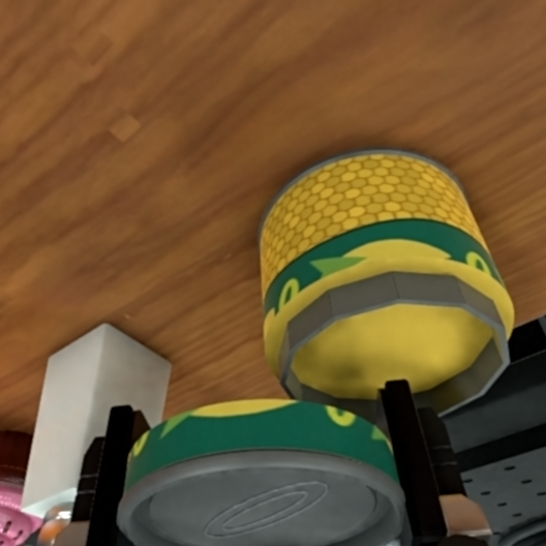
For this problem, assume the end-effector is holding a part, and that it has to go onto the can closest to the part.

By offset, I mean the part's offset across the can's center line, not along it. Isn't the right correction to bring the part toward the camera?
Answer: Yes
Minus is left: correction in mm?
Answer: 35 mm
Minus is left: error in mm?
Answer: -35 mm
